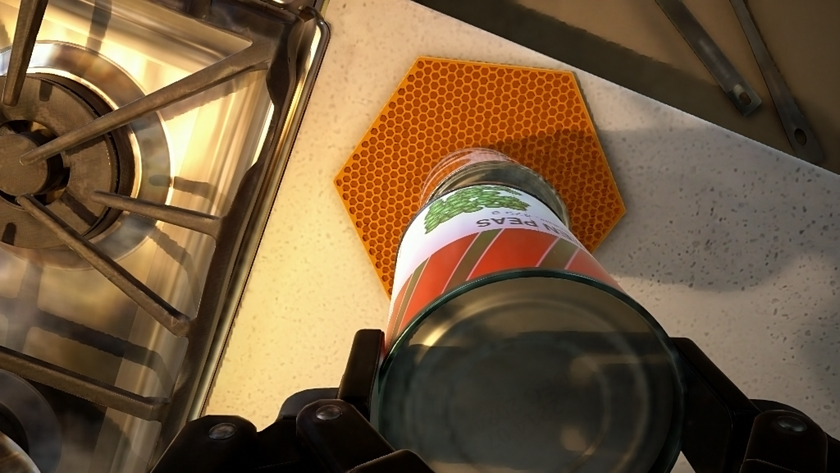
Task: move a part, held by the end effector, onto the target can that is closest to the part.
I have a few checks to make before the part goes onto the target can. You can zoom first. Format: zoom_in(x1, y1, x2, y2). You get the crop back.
zoom_in(290, 70, 680, 460)
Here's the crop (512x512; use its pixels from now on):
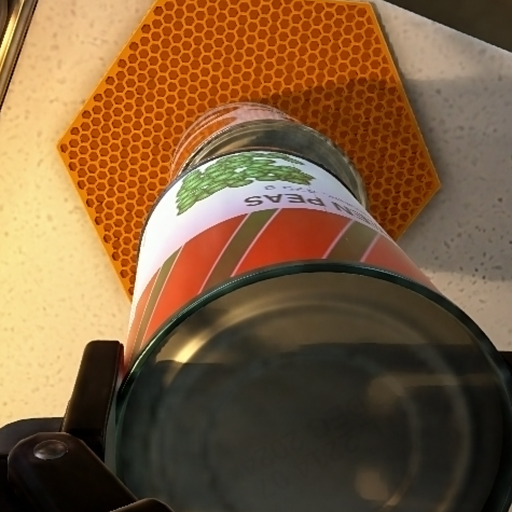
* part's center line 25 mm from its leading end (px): [263, 291]
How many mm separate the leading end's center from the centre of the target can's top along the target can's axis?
Hard to tell from nearly end-on: about 21 to 50 mm. A side view would help.
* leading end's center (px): [255, 263]
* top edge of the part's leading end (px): [258, 146]
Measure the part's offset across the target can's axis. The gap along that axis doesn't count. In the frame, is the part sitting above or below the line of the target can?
Below
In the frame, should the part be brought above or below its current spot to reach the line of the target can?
Above
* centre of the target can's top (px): [267, 221]
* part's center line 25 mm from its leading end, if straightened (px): [262, 285]
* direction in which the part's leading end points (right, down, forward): [0.01, -0.26, 0.96]
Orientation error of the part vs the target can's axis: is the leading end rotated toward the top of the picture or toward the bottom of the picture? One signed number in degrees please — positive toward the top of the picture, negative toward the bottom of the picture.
4
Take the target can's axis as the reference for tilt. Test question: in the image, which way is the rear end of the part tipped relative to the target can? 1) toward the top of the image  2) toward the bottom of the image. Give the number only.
2
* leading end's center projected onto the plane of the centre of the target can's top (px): [245, 237]
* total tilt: 4°
